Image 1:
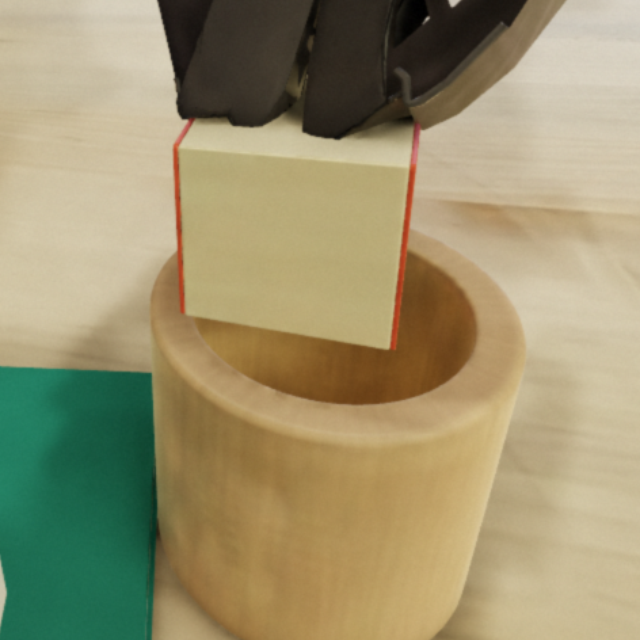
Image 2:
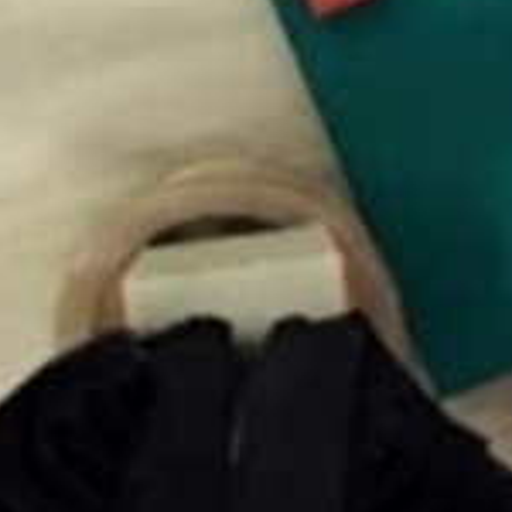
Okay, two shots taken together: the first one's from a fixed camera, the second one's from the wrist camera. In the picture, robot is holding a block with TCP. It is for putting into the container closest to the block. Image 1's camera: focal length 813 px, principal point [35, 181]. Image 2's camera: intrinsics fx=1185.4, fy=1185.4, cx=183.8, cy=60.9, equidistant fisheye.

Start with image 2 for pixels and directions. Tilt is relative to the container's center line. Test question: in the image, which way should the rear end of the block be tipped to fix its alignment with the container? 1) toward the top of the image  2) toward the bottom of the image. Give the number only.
1

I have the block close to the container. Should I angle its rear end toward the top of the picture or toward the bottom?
Top

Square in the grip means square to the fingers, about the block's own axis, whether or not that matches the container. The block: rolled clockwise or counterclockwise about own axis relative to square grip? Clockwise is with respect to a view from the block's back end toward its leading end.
counterclockwise

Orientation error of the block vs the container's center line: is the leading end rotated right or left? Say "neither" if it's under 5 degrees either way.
neither

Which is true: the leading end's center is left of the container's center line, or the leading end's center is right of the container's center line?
right

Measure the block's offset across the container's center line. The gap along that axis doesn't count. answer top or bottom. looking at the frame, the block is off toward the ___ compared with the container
top

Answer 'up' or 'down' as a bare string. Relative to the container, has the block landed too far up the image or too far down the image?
up

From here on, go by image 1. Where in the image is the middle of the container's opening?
[326, 302]

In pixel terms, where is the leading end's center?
[297, 275]

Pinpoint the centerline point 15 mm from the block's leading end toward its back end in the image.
[301, 194]

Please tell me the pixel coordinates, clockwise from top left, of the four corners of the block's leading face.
[223, 217], [406, 239], [395, 352], [180, 315]

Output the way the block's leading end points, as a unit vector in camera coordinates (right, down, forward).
[0.12, 0.87, 0.47]

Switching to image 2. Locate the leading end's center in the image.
[246, 327]

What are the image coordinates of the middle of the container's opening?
[226, 351]

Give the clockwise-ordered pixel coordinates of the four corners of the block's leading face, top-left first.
[136, 250], [330, 223], [354, 402], [163, 427]

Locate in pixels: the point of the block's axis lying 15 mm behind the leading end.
[245, 350]

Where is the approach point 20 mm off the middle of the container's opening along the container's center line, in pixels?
[218, 379]

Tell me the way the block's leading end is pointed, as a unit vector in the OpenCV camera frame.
[0.06, 0.01, 1.00]

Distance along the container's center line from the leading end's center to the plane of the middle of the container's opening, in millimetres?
8.3 mm

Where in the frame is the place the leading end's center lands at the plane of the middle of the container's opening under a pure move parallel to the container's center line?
[248, 318]

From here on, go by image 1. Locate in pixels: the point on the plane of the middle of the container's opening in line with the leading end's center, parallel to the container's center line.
[294, 316]
